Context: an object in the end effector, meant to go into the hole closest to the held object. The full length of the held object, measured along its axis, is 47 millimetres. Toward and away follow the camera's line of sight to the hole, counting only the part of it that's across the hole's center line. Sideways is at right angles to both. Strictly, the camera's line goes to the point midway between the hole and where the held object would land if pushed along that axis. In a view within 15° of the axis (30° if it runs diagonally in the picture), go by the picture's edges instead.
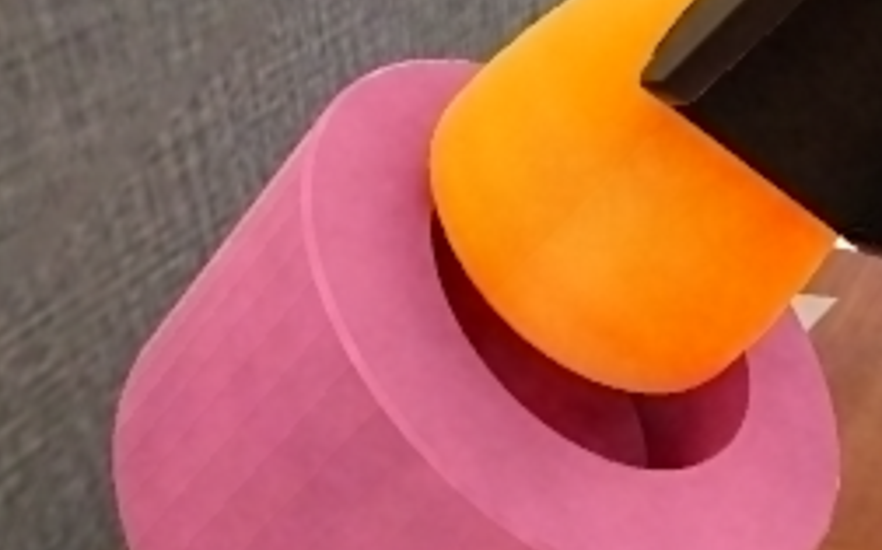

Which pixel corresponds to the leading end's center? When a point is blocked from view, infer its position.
x=592, y=238

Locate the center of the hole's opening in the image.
x=600, y=305

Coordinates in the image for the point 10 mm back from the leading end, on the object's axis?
x=654, y=176

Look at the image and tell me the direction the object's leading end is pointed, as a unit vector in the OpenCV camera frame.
[-0.60, 0.55, 0.58]

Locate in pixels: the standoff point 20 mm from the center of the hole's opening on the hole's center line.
x=733, y=176

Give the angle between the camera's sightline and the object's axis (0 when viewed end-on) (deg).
54°

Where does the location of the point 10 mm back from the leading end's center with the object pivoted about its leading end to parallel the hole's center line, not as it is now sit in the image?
x=656, y=173

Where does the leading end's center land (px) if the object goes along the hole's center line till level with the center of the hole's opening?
x=571, y=260

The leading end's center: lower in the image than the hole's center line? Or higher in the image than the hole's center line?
Higher

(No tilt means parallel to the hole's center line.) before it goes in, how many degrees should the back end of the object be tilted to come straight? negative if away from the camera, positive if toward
-3°

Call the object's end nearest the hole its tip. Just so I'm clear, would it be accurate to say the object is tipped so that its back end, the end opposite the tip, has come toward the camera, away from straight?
Yes
